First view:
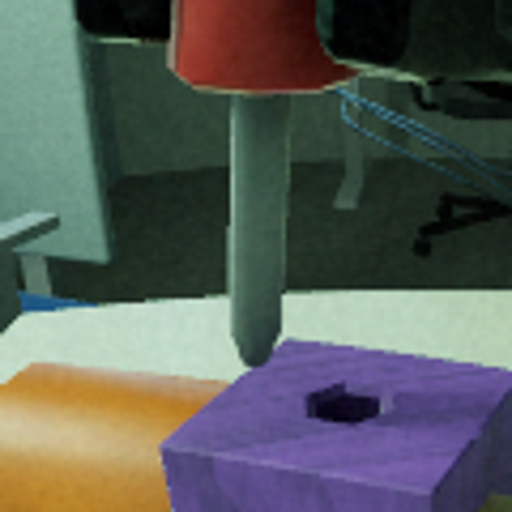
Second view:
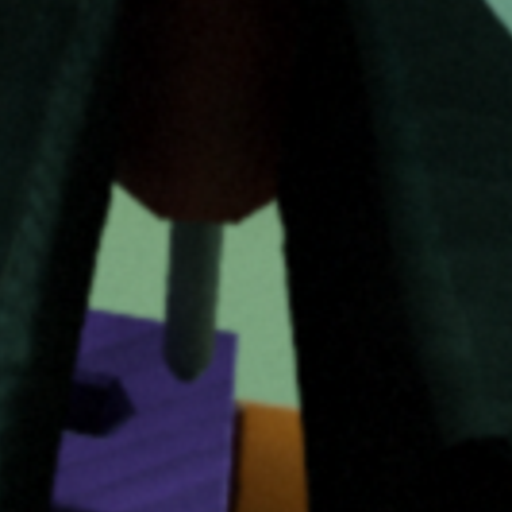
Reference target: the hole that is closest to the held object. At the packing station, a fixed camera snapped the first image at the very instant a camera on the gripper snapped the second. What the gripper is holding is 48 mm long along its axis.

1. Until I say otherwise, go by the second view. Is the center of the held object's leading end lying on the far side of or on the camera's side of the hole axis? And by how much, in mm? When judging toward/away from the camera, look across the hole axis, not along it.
3 mm to the far side

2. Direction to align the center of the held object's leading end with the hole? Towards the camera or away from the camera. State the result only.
Towards

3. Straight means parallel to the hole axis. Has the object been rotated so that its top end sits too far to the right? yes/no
no

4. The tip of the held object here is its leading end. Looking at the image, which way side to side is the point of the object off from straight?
Right

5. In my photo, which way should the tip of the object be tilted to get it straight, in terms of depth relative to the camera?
Toward the camera

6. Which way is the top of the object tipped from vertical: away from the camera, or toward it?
toward
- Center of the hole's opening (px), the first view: [349, 402]
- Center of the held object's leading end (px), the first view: [254, 363]
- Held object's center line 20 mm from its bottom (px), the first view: [261, 130]
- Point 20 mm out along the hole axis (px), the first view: [335, 170]
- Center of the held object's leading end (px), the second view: [186, 374]
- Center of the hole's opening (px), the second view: [86, 402]
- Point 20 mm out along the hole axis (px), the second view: [120, 238]
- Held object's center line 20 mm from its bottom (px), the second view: [198, 206]
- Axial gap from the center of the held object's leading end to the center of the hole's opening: 4 mm
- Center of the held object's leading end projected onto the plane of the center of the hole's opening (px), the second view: [179, 400]
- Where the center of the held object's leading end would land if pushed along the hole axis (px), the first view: [259, 400]

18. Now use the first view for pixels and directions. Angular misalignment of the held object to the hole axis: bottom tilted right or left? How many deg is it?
6.5° left

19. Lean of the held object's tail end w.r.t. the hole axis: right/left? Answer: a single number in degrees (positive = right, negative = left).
6.5

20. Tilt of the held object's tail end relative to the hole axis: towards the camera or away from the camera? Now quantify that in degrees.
2.1° towards

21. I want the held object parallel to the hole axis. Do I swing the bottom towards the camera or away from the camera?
Towards
